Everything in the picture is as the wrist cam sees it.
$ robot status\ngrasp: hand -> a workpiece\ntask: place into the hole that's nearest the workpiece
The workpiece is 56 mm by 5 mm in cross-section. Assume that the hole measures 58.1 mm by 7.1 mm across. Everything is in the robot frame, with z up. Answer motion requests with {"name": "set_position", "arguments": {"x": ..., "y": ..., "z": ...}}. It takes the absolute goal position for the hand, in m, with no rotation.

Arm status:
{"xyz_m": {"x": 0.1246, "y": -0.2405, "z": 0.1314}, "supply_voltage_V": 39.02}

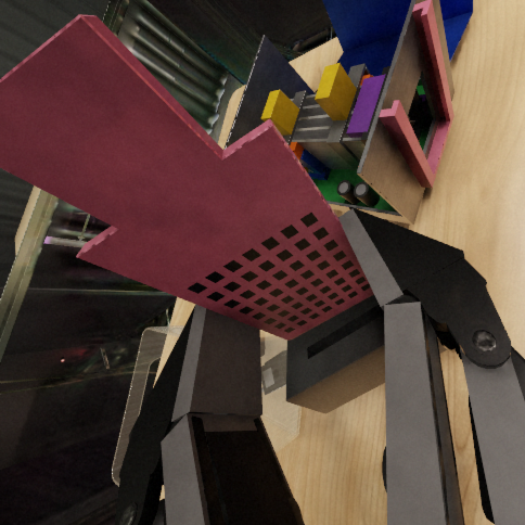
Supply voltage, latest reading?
39.02 V
